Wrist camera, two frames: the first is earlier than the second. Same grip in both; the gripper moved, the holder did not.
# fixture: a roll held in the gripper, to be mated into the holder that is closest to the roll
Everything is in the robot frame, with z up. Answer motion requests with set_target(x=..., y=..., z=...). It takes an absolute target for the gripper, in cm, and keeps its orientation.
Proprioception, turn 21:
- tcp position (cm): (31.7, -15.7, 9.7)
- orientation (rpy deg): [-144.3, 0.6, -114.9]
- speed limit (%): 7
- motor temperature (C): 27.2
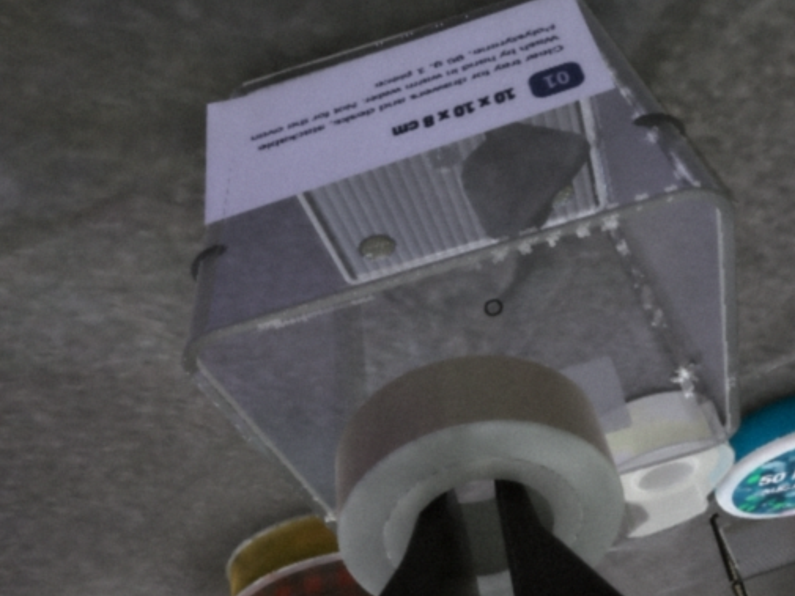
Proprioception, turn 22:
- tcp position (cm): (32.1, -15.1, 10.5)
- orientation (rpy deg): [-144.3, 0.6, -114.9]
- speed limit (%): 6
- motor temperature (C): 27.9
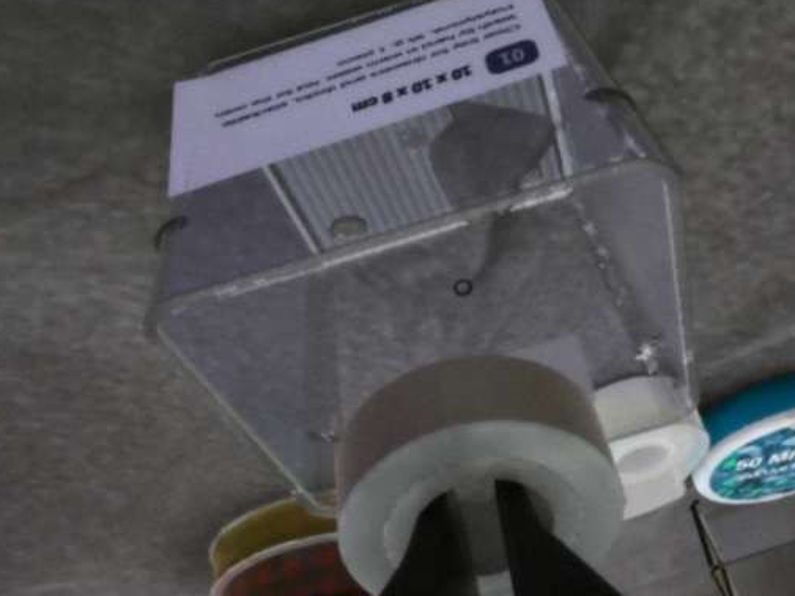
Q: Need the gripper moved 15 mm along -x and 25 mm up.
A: set_target(x=30.6, y=-15.1, z=13.0)

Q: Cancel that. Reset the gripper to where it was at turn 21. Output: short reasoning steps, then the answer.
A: Now at (32.1, -15.1, 10.5)
Move by (-0.4, -0.6, -0.8)
x: 32.1 - 0.4 = 31.7
y: -15.1 - 0.6 = -15.7
z: 10.5 - 0.8 = 9.7
Answer: set_target(x=31.7, y=-15.7, z=9.7)

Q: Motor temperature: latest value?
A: 27.9 C
